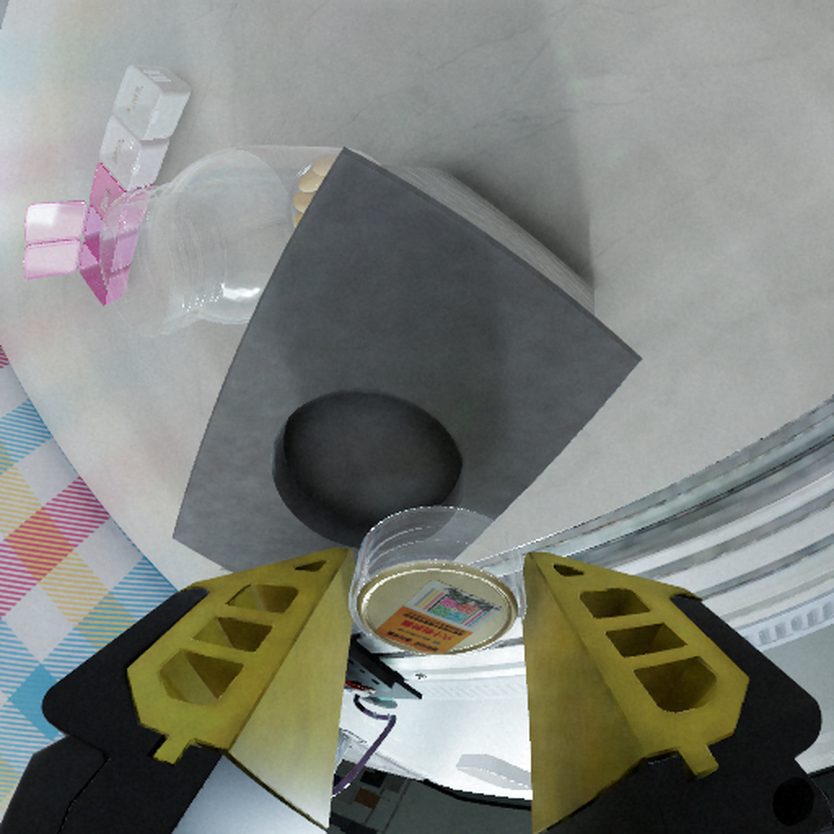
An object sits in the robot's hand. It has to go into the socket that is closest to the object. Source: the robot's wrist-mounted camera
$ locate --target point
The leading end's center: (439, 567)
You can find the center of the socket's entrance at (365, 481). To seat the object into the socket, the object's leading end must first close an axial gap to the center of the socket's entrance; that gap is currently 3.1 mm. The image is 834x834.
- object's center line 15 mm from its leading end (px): (436, 617)
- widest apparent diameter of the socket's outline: 196 px
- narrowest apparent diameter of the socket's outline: 156 px
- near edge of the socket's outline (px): (368, 390)
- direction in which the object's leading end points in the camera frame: [0.08, -0.46, 0.89]
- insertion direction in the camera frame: [0.05, -0.47, 0.88]
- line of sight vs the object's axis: 48°
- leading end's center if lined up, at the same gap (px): (363, 489)
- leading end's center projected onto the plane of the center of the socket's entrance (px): (439, 557)
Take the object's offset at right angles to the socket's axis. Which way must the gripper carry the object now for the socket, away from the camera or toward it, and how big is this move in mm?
Toward the camera, 21 mm.
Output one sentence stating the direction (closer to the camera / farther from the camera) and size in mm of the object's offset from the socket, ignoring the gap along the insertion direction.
The object is 21 mm farther from the camera.
